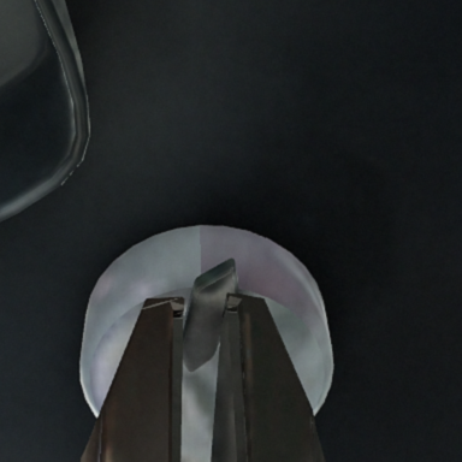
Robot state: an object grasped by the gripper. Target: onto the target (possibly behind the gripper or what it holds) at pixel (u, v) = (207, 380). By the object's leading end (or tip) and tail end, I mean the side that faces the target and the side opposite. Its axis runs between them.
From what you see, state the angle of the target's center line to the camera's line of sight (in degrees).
42°
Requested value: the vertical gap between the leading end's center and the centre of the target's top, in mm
6.0 mm
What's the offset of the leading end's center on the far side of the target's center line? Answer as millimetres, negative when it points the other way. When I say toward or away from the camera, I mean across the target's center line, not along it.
-17.1
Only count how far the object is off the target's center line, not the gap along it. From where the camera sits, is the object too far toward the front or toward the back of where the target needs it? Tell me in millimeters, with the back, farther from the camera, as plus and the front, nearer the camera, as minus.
-17.1 mm
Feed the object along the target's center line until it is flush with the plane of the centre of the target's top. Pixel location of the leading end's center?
[207, 284]
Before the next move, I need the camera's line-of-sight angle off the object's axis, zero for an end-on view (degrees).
42°
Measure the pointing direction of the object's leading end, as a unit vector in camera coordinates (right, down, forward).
[-0.06, -0.59, 0.81]
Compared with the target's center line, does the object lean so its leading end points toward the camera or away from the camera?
Toward
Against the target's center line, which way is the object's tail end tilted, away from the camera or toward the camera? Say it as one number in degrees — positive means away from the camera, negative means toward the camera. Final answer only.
+4
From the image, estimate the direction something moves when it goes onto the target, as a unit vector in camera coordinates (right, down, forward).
[-0.06, -0.53, 0.85]
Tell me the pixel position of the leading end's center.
[207, 311]
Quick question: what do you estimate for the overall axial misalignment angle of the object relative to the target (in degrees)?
4°
